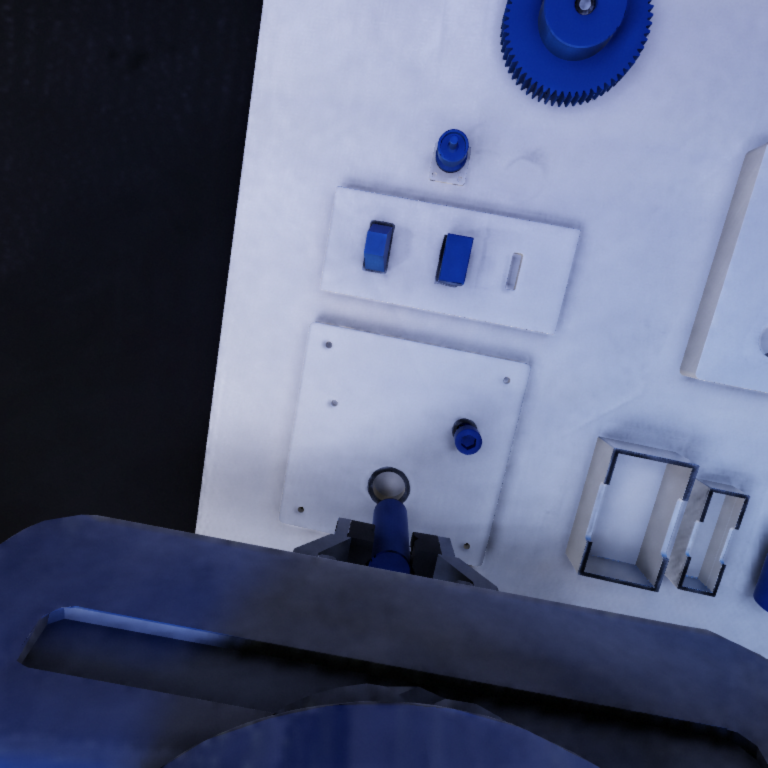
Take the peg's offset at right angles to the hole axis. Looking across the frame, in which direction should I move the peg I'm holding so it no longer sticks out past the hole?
To the left.

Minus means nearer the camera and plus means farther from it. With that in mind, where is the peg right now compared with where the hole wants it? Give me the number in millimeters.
+1.5 mm

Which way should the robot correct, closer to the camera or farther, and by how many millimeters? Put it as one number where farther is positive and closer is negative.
-1.5 mm

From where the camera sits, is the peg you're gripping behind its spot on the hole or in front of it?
Behind

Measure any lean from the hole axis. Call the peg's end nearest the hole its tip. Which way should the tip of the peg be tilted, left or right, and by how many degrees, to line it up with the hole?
Right, 4 degrees

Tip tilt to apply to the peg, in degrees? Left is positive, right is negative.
-4°

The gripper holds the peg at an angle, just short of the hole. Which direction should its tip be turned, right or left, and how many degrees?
Right, 4 degrees

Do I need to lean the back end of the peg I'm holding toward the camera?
No.

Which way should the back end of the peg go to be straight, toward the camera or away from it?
Away from the camera, by 2°.
